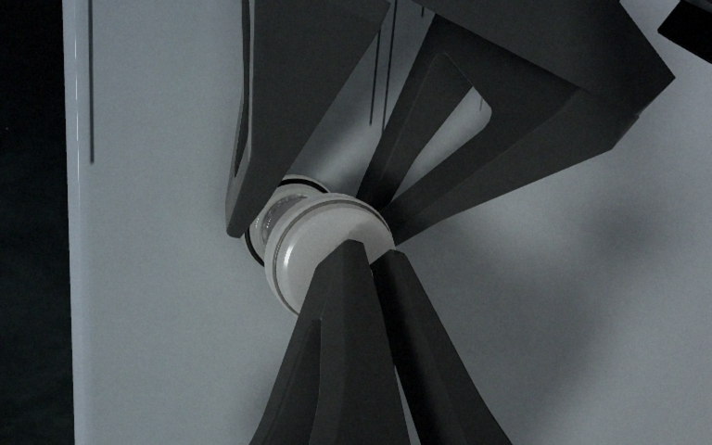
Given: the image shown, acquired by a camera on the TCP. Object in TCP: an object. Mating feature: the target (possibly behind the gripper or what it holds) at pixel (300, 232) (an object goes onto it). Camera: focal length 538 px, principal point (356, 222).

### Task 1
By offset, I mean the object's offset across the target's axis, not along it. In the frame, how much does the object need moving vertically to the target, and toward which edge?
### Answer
1.3 mm, toward the bottom edge
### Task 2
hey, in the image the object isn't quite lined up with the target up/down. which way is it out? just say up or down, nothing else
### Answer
up
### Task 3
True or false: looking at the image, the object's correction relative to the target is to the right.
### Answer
True
